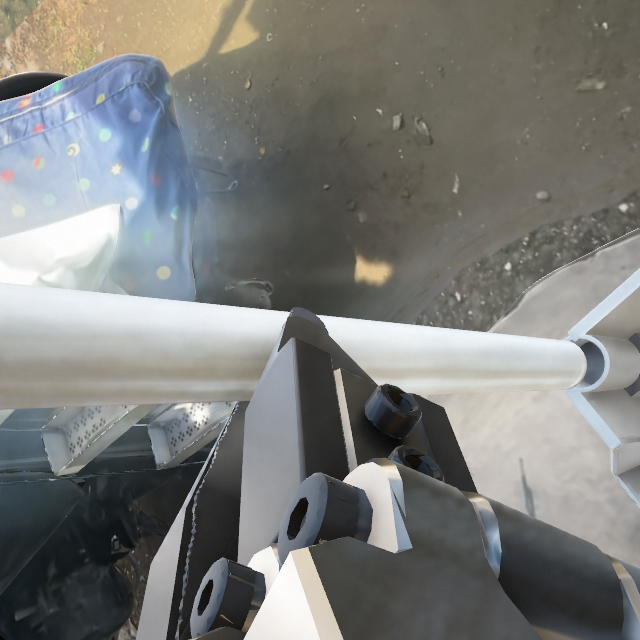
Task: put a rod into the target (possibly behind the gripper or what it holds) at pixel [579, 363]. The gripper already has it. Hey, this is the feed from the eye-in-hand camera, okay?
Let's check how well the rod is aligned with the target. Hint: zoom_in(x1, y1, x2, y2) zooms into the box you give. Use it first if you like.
zoom_in(430, 270, 640, 480)
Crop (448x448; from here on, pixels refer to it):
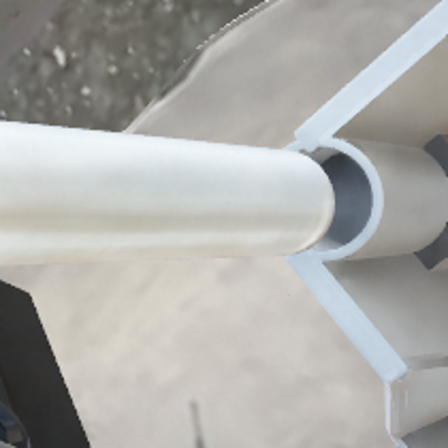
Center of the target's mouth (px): (319,198)
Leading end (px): (282,202)
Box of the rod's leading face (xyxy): [231, 149, 336, 255]
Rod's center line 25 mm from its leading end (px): (202,199)
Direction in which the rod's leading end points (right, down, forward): [0.65, 0.06, 0.75]
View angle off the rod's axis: 22°
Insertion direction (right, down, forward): [0.66, 0.04, 0.75]
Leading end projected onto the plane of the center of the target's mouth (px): (333,202)
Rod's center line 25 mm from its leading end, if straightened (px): (200,203)
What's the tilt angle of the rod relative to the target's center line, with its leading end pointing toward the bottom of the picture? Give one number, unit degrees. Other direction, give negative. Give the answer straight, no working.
1
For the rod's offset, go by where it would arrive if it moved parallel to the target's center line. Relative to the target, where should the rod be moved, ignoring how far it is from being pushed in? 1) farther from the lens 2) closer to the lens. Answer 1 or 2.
1
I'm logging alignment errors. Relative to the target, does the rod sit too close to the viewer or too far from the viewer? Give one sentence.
It sits too close to the viewer.
